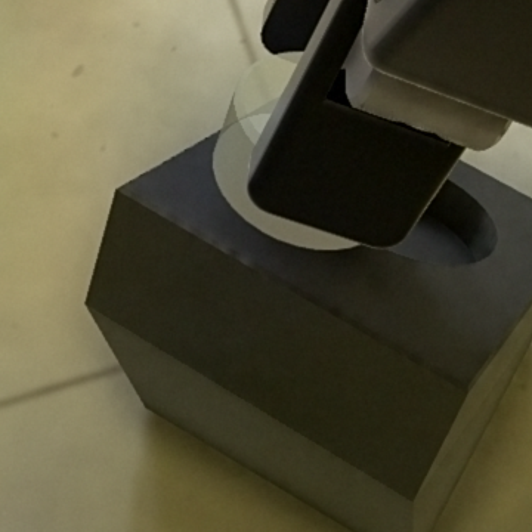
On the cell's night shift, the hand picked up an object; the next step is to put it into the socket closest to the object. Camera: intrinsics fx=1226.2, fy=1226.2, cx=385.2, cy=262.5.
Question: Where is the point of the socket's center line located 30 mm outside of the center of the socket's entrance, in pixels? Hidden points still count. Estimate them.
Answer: x=480, y=39

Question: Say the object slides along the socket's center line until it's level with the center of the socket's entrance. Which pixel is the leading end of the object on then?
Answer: x=291, y=212

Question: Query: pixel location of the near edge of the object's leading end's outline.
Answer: x=275, y=238

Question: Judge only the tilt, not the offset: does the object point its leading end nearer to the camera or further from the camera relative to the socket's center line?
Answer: Further

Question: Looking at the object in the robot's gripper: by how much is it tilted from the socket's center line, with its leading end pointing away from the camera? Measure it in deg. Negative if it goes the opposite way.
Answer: 13

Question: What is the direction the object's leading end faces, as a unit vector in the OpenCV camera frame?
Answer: [-0.33, 0.64, 0.69]

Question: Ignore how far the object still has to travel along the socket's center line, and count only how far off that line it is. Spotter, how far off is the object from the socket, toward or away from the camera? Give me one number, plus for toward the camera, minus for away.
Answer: +15.1 mm

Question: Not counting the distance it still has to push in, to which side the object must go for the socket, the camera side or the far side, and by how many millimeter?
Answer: To the far side, 15.1 mm.

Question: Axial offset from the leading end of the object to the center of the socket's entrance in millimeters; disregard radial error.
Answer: 6.1 mm

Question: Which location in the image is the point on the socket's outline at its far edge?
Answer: x=422, y=166

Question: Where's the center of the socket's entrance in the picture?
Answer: x=409, y=206

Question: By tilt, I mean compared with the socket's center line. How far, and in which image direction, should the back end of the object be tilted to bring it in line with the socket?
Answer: 3° to the left

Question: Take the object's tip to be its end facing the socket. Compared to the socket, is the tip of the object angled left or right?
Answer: Left.

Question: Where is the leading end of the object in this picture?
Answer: x=304, y=178

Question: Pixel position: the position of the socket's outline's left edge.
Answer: x=320, y=171
